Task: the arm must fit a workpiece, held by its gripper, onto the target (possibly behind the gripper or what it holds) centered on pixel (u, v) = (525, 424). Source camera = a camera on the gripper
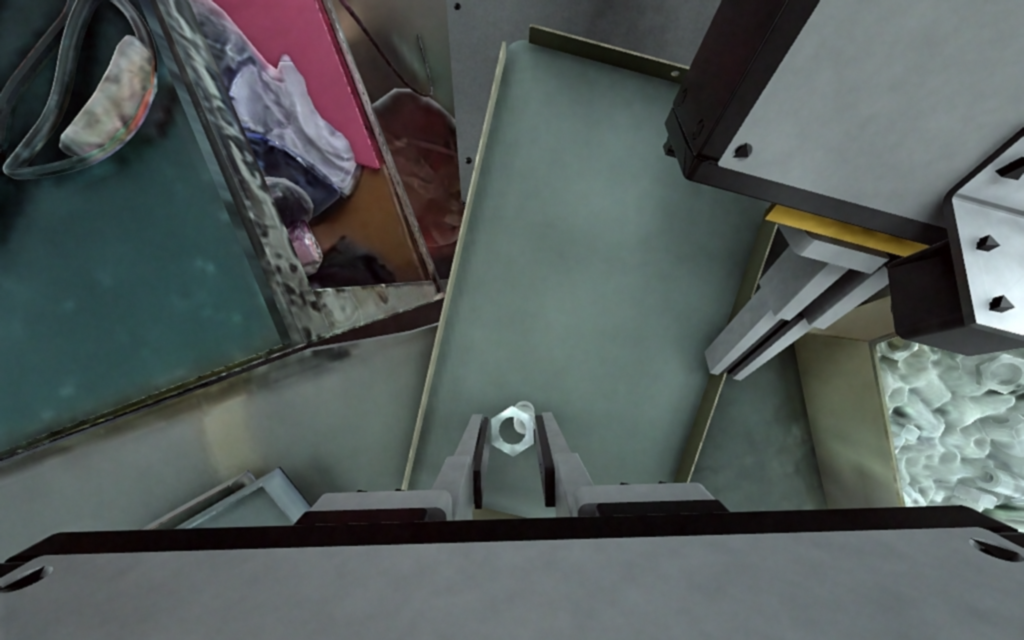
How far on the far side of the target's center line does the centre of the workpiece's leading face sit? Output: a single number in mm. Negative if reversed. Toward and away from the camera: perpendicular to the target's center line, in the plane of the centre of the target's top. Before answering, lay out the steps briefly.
Leading end at (512, 430), target at (525, 424)
Gap along the axis ≈ 28.5 mm
Pushed straight on, it lands at (512, 405)
Its miss has a component of 19.0 px closer to the camera
Scale that way ≈ 1.94 px/mm
Offset = 19.0 / 1.94 = 9.8 mm
Final answer: -9.8
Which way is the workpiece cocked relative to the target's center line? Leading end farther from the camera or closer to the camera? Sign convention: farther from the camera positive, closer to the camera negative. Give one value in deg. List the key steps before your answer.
If it were straight, the workpiece would be seen about 24° from end-on
It's seen about 5° from end-on
Its back end leans 24 - 5 = 19° closer to the camera, so its leading end points farther from the camera
Final answer: +19
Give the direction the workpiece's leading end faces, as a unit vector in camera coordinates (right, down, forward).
[0.02, 0.21, 0.98]
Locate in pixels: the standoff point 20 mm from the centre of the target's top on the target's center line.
(526, 442)
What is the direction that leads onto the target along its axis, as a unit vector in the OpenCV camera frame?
[0.00, -0.13, 0.99]
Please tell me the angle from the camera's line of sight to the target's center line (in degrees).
23°
